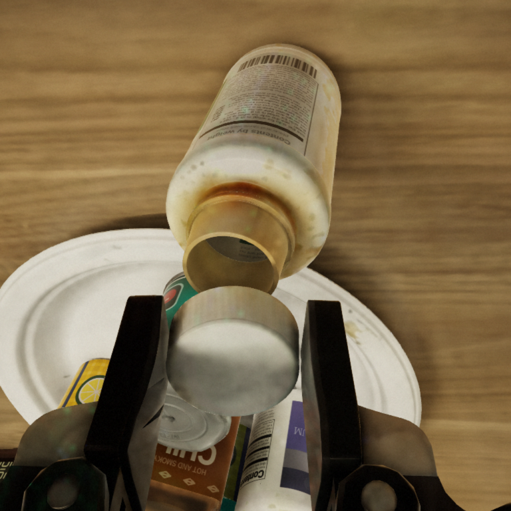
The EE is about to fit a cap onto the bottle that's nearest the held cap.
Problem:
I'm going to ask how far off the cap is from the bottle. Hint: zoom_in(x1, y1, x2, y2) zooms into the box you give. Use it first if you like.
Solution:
zoom_in(80, 130, 350, 400)
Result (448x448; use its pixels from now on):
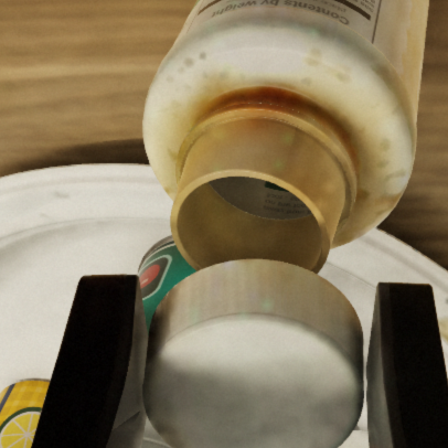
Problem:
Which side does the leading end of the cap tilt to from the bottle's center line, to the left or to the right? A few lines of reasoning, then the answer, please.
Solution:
Leading end at (256, 341)
10 mm back along its center line: (253, 396)
If it were straight, that would be at (240, 401)
The difference has a component of 11.2 px to the right
At about 8.19 px/mm, that's 11.2 / 8.19 = 1.4 mm
Its back end leans asin(1.4 / 10) = 8° that way, so its leading end points to the left
Final answer: Left
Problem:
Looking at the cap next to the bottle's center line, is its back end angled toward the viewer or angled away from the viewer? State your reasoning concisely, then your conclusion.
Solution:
Leading end at (256, 341)
10 mm back along its center line: (253, 396)
If it were straight, that would be at (240, 401)
The difference has a component of 7.2 px toward the viewer
At about 5.22 px/mm, that's 7.2 / 5.22 = 1.4 mm
Its back end leans asin(1.4 / 10) = 8° that way, so its leading end points away from the viewer
Final answer: Toward
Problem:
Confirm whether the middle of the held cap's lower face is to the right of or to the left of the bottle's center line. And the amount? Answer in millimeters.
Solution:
4.9 mm right
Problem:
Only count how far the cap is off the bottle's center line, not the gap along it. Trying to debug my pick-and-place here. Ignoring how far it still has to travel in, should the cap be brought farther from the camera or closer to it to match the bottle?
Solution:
Closer
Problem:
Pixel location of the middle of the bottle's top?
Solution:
(248, 236)
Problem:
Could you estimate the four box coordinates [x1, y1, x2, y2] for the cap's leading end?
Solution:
[150, 255, 363, 418]
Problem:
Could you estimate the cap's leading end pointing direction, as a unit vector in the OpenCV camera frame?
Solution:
[0.00, -0.54, 0.84]
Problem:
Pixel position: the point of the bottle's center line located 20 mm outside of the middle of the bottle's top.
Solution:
(215, 343)
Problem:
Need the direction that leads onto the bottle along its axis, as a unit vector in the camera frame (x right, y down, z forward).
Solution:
[0.17, -0.62, 0.77]
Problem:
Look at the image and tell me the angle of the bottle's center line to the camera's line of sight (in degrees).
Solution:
42
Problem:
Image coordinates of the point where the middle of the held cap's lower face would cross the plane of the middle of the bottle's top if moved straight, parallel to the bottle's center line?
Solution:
(273, 278)
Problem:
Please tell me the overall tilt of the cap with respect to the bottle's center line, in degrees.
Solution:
11
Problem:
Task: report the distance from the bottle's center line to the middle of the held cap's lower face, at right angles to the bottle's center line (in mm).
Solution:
8.1
